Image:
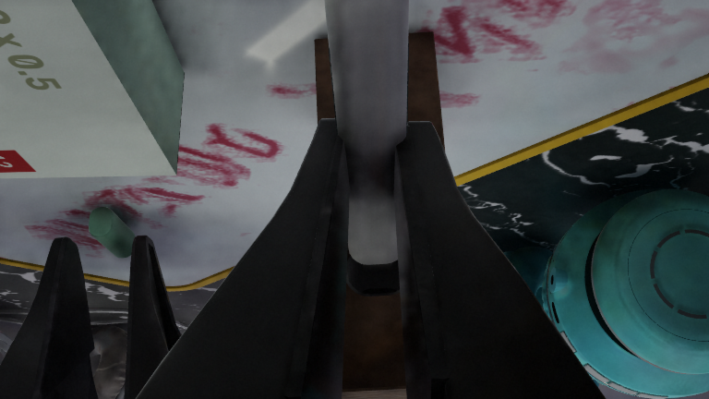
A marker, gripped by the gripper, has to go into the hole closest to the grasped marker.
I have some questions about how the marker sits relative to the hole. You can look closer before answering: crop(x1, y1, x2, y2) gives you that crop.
crop(280, 140, 480, 340)
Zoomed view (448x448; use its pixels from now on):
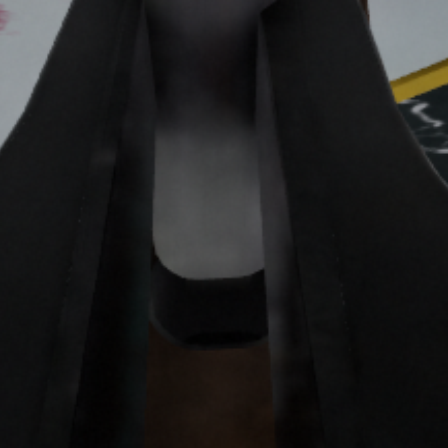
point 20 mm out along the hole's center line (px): [218, 234]

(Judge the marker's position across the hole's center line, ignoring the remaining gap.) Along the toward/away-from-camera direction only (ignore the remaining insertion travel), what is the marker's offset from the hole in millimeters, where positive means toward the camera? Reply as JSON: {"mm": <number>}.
{"mm": -5}

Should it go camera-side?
Yes.
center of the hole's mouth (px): [220, 293]

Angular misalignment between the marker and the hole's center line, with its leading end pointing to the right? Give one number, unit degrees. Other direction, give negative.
0.0
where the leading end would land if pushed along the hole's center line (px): [216, 245]
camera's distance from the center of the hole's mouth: 19.8 cm
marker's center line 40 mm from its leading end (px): [207, 18]
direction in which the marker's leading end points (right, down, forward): [0.04, 0.54, 0.84]
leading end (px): [216, 242]
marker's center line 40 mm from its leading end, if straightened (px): [210, 99]

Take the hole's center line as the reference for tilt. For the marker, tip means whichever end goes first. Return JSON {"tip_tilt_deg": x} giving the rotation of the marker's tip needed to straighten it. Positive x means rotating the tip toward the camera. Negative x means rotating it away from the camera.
{"tip_tilt_deg": -11.5}
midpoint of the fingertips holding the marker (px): [209, 74]
